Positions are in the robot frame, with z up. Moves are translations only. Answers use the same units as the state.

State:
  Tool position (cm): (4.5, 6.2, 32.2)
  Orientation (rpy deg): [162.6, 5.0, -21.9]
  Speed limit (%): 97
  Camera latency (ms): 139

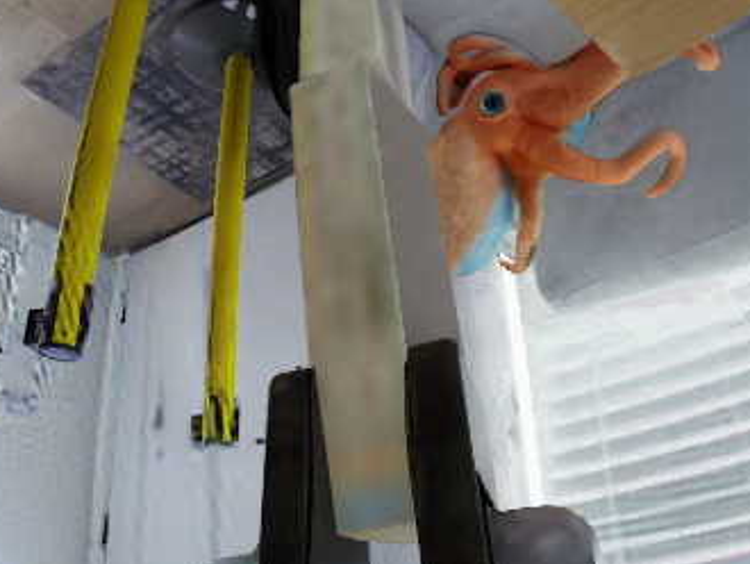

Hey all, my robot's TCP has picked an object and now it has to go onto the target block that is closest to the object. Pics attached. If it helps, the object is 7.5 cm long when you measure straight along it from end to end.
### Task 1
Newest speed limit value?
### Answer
97%
